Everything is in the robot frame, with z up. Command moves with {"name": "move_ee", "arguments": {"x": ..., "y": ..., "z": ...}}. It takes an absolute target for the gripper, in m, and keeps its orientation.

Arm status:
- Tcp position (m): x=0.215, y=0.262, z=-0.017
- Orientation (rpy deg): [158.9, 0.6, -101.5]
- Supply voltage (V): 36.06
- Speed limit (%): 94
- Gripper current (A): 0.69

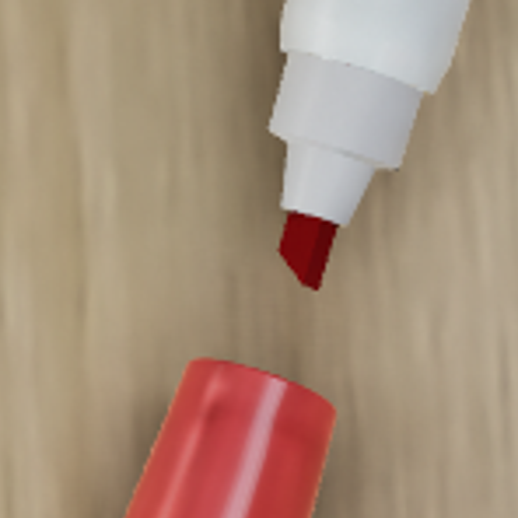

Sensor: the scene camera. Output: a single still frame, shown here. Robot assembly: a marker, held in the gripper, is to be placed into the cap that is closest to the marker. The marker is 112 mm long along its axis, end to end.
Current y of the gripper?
0.262
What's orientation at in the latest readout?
[158.9, 0.6, -101.5]
